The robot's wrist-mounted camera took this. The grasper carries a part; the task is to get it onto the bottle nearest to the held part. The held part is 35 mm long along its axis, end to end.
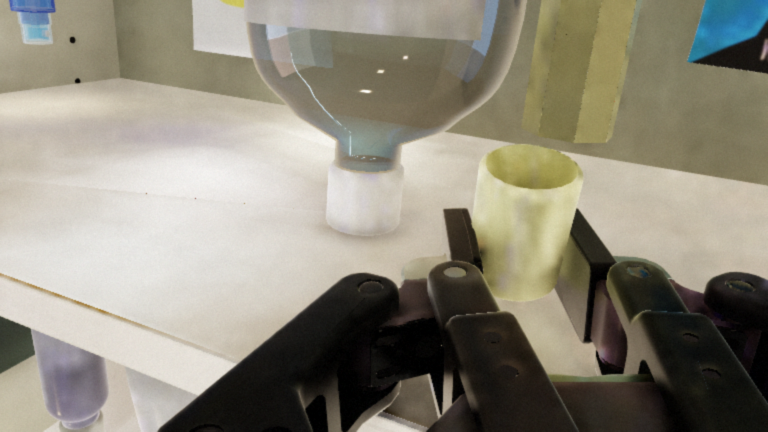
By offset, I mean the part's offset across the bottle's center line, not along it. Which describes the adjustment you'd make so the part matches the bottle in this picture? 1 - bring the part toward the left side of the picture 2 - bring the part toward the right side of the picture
2
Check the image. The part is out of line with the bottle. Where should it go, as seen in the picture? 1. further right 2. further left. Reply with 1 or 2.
1
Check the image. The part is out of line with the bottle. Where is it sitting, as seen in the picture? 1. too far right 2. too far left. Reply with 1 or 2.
2
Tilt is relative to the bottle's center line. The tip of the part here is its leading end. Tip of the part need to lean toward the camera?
No
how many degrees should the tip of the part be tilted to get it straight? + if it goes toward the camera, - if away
-13.8°
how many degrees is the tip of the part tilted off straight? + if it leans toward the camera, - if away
+13.8°
